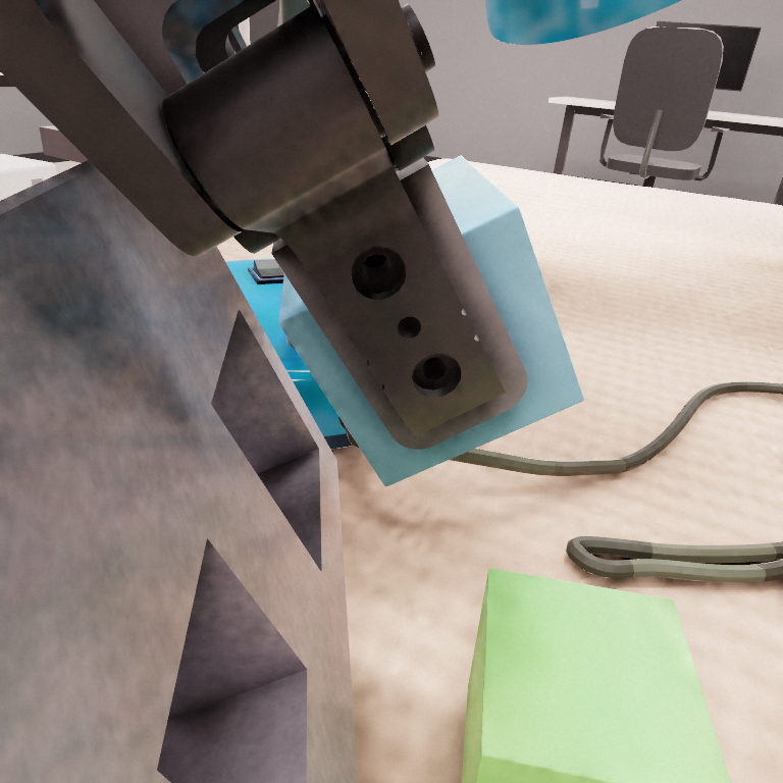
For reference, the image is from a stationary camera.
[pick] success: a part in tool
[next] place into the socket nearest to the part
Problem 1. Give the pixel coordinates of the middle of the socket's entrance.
(277, 431)
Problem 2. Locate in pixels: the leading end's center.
(333, 358)
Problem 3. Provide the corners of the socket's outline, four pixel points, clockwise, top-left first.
(238, 308), (319, 449), (321, 573), (210, 404)
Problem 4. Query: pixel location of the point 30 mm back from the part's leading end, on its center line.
(490, 283)
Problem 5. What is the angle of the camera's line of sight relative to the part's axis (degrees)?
78 degrees
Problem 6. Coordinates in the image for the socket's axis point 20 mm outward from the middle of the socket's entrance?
(379, 389)
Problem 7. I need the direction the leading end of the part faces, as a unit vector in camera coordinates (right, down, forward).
[-0.90, 0.42, 0.14]
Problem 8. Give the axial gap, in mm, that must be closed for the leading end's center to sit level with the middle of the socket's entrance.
14.7 mm
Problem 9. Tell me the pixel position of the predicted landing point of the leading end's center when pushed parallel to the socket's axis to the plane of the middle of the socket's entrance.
(257, 390)
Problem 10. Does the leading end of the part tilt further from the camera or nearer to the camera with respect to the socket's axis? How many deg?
further, 3 degrees
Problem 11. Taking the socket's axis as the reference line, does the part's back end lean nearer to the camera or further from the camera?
nearer
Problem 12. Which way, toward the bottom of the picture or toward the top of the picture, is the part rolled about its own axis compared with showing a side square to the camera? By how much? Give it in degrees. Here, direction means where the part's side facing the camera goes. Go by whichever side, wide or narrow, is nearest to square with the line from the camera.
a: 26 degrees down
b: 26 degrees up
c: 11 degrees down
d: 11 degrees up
a
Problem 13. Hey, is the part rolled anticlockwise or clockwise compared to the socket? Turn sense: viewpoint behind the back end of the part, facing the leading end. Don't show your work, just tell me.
anticlockwise
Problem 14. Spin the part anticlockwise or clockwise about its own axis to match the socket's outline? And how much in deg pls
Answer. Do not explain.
clockwise, 2 degrees
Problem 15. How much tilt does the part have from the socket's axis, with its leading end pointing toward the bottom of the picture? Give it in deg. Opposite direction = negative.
3
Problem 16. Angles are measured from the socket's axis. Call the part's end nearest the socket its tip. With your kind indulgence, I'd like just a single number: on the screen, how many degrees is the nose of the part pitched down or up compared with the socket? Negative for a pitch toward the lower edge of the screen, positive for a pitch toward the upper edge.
-3°
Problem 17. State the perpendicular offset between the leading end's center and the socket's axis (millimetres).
8.3 mm
